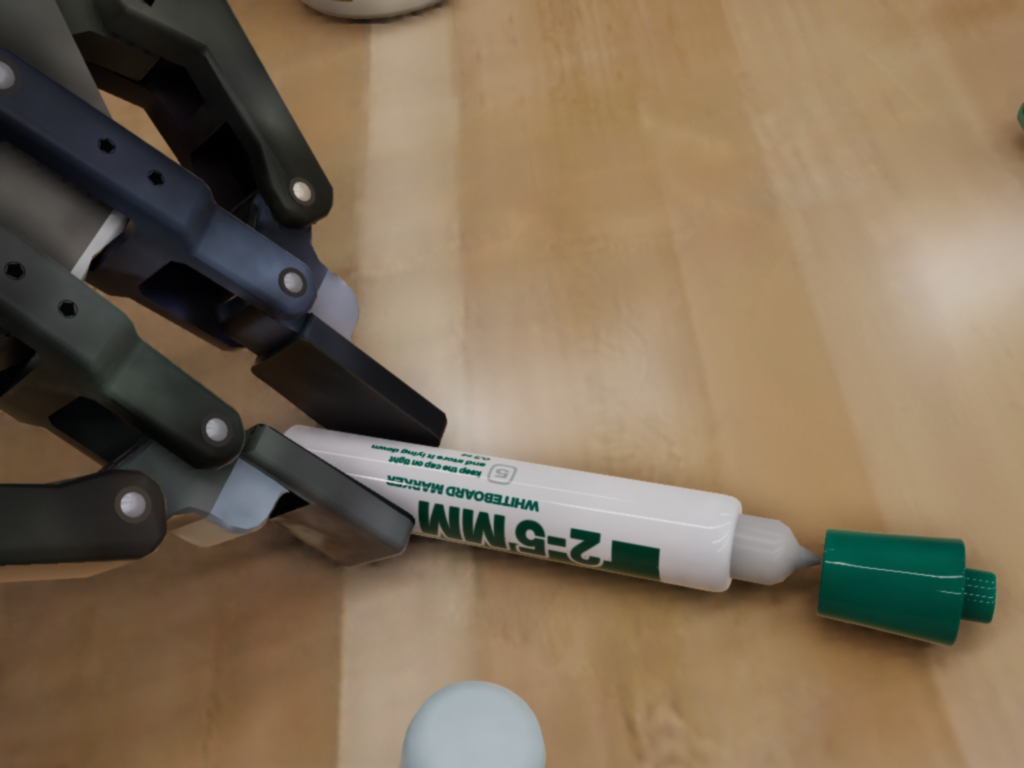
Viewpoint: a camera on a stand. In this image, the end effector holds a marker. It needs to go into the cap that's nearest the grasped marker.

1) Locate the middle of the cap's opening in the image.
x=821, y=571

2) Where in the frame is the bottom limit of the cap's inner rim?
x=817, y=611

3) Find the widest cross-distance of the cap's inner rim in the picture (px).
79 px

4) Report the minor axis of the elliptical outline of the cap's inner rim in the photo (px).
1 px

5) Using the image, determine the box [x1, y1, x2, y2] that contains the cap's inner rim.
[817, 532, 826, 610]

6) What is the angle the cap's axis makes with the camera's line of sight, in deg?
89.9°

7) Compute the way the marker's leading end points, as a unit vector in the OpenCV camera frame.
[0.94, 0.13, -0.31]

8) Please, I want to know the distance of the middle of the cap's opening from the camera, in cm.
18.9 cm

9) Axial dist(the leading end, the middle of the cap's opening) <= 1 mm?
Yes

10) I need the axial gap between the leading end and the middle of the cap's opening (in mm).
0.3 mm

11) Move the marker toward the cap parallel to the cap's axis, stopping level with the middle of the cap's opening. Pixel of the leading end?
x=822, y=561

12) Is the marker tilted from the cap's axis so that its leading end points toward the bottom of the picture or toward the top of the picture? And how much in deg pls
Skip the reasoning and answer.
Down, 1.4°

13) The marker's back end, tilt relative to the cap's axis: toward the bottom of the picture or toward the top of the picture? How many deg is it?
Up, 1.4°

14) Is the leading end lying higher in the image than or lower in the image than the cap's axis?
Higher

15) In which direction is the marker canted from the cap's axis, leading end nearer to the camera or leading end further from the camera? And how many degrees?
Nearer, 0.1°
